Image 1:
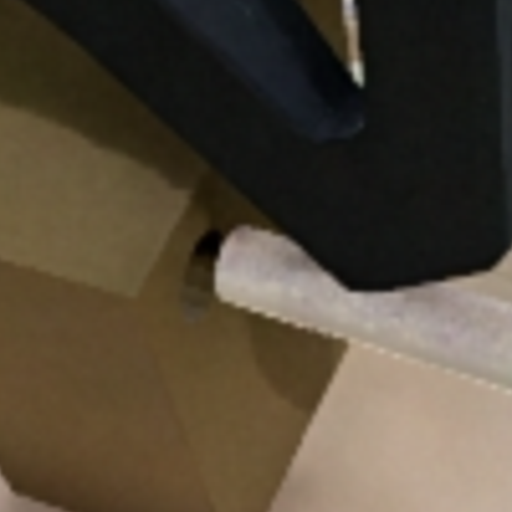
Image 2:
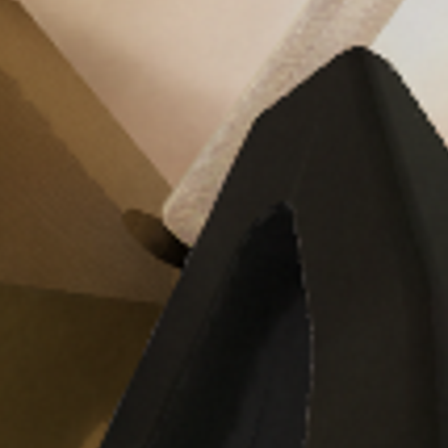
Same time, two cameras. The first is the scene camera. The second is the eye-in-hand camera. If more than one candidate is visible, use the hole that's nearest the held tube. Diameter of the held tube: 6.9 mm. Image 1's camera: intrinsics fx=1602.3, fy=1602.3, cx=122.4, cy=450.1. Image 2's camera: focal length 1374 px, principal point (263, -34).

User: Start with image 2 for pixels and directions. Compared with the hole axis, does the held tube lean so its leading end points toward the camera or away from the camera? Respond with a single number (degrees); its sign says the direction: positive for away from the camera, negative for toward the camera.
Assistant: -1
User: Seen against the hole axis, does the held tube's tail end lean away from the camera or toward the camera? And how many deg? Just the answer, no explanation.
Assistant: 1° away
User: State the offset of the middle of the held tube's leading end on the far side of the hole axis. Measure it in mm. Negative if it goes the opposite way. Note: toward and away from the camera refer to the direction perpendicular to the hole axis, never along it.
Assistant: -2
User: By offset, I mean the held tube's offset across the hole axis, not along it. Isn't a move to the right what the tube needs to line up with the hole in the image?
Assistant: No
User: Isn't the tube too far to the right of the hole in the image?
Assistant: Yes
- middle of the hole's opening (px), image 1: (203, 275)
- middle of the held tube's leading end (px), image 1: (229, 261)
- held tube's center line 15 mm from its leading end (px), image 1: (387, 310)
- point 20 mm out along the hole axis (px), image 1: (411, 335)
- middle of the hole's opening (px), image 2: (161, 239)
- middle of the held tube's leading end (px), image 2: (189, 233)
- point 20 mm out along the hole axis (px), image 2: (286, 67)
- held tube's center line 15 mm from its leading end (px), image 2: (284, 100)
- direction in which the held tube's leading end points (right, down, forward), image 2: [-0.57, 0.81, 0.14]
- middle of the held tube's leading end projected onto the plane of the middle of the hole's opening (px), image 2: (171, 257)
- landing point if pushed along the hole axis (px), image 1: (201, 253)
